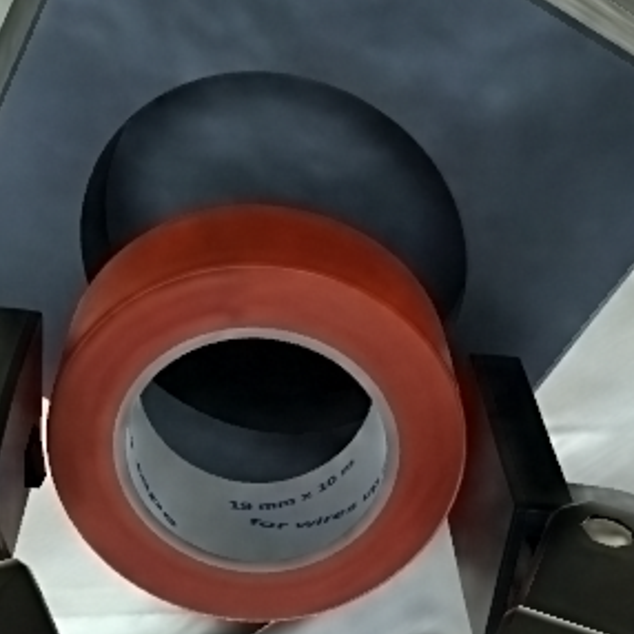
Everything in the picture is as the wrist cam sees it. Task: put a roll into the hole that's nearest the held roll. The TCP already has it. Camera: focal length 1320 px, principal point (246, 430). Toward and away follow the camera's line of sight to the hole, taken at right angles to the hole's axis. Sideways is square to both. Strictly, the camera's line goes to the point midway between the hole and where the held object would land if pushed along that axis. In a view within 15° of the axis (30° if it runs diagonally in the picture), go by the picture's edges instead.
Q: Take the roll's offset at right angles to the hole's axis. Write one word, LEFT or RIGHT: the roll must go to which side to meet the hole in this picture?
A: LEFT
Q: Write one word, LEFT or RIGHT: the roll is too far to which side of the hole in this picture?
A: RIGHT
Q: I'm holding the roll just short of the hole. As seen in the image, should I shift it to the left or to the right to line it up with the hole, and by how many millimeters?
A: To the left, 5.2 mm
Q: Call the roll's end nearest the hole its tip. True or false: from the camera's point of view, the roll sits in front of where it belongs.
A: False
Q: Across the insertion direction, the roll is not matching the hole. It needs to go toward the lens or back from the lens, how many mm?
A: Toward the lens, 12.8 mm.
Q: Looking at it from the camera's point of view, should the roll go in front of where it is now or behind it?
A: front
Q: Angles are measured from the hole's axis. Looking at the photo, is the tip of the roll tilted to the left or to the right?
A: To the left.
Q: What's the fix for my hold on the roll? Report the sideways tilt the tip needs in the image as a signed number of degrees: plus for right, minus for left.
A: 10.1°
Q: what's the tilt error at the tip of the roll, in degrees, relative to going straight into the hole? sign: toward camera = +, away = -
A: -5.1°
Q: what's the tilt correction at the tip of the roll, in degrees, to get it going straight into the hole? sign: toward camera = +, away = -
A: +5.1°
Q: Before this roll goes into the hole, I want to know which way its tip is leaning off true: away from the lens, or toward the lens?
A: Away from the lens
